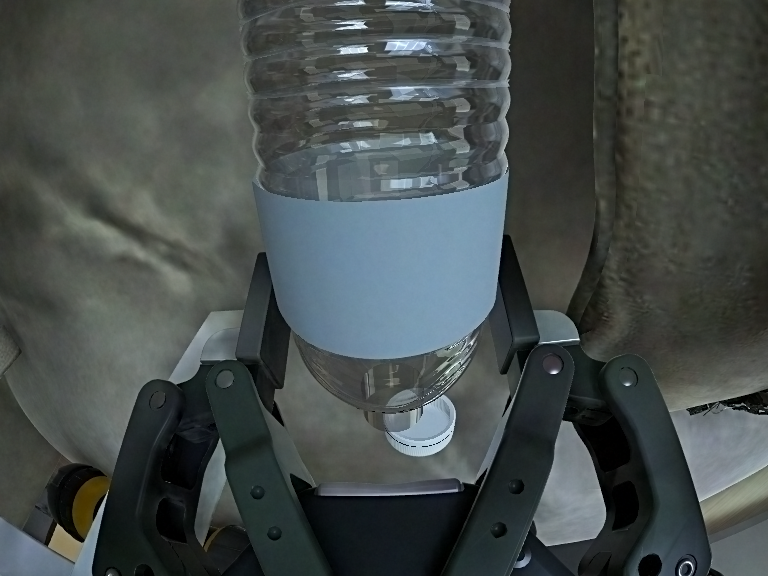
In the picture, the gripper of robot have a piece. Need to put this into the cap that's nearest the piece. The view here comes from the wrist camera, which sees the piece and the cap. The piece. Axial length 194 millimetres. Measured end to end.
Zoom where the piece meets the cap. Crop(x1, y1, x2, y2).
crop(250, 230, 520, 500)
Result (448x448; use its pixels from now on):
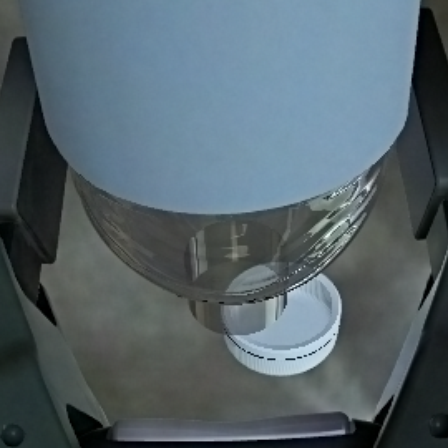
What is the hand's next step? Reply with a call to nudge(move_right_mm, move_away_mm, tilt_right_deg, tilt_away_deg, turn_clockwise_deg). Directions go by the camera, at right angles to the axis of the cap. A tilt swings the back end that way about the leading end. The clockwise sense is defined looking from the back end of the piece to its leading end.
nudge(10.1, -1.4, 0, 0, 0)
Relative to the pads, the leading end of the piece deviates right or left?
left
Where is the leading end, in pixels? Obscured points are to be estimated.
(237, 296)
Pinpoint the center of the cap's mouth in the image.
(281, 303)
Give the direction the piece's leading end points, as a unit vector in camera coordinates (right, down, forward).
[0.05, 0.85, 0.53]
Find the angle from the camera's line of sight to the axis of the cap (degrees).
40°
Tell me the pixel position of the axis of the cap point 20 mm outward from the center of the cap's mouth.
(282, 243)
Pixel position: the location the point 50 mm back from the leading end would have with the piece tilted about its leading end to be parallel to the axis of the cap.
(227, 120)
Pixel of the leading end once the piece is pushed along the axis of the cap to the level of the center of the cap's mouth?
(237, 300)
